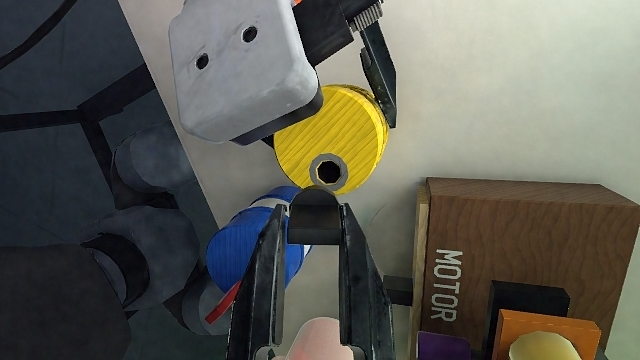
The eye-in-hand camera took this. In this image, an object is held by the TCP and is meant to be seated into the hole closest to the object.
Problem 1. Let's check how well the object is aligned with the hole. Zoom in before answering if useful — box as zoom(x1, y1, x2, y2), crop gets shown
zoom(230, 130, 350, 250)
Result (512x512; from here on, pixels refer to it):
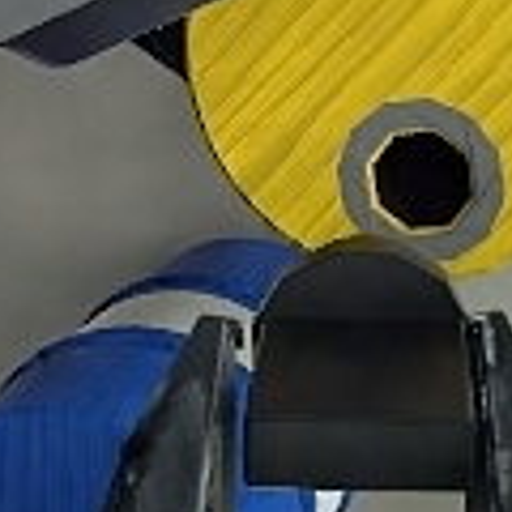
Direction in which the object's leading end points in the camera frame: [0.01, -0.33, 0.94]
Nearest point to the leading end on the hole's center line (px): (372, 236)

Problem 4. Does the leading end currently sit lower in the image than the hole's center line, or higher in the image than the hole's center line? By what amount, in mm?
Lower, 4 mm

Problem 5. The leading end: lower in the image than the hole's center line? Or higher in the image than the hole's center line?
Lower
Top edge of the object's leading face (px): (366, 227)
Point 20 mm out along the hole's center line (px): (381, 226)
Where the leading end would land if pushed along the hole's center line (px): (414, 212)
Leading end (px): (366, 269)
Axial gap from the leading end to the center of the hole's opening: 24 mm
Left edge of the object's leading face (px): (321, 270)

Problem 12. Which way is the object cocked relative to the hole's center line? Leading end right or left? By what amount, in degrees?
Left, 14 degrees

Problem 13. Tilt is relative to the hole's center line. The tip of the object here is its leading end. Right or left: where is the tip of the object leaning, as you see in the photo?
left
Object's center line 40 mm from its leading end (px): (358, 440)

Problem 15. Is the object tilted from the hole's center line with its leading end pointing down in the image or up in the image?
Up

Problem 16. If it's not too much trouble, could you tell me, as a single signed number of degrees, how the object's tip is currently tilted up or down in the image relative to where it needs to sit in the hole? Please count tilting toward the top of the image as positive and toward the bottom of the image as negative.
+3°
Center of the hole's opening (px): (420, 182)
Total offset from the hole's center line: 4 mm
